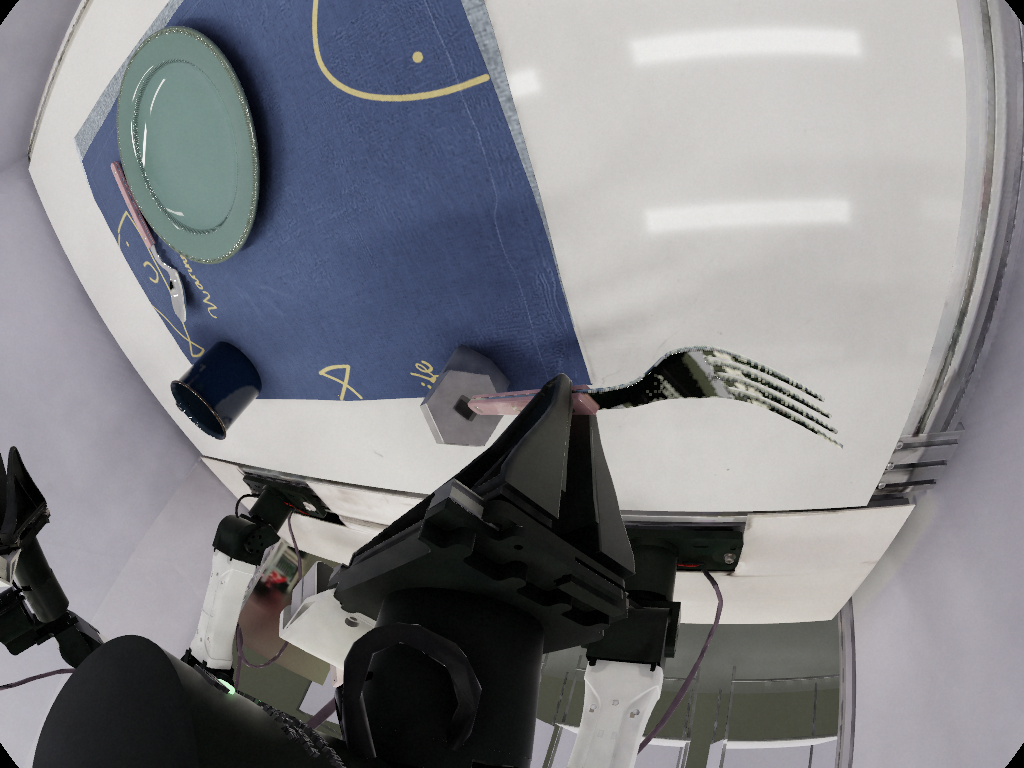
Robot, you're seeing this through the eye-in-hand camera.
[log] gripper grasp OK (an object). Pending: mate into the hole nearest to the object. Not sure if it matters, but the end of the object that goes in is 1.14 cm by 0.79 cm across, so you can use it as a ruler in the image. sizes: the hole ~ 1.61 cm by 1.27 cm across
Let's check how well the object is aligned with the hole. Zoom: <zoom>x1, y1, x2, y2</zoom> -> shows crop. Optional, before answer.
<zoom>410, 350, 510, 450</zoom>
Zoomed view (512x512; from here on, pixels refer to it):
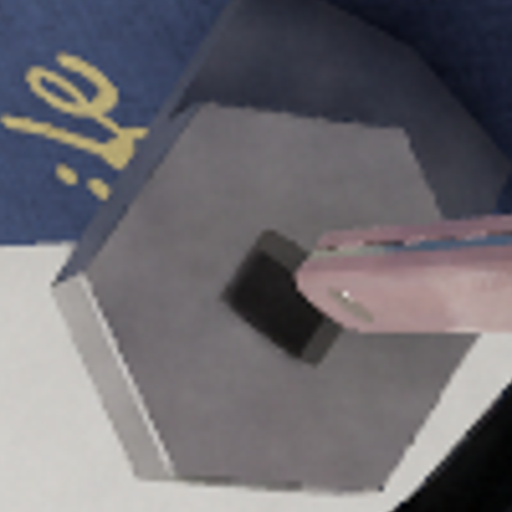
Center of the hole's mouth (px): [291, 297]
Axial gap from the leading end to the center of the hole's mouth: 14.1 mm
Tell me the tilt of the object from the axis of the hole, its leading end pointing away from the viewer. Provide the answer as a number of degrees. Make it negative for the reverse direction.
-3
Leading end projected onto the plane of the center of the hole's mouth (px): [295, 293]
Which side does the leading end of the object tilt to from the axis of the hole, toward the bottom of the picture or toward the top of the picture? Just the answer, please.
Up
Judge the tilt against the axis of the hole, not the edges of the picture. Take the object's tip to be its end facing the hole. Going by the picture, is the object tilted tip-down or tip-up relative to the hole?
tip-up
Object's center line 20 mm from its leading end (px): [399, 279]
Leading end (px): [330, 282]
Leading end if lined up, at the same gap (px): [326, 286]
